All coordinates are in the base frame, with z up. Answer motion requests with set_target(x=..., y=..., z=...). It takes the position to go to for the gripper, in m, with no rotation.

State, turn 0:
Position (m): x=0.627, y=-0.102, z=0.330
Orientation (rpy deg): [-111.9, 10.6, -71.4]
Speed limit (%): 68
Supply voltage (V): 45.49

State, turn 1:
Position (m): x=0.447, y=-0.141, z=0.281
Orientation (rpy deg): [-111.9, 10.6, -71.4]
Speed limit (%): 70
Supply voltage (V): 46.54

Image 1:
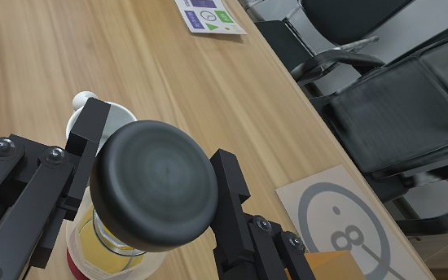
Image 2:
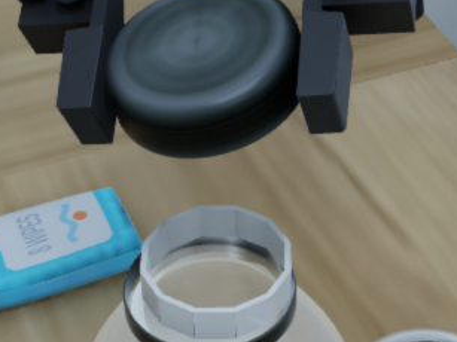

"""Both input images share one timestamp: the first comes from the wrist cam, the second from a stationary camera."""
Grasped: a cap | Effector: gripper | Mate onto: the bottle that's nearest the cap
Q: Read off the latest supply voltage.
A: 46.54 V

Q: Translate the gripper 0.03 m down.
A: set_target(x=0.447, y=-0.141, z=0.251)

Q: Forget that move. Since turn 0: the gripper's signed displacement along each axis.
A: x=-0.180, y=-0.039, z=-0.049
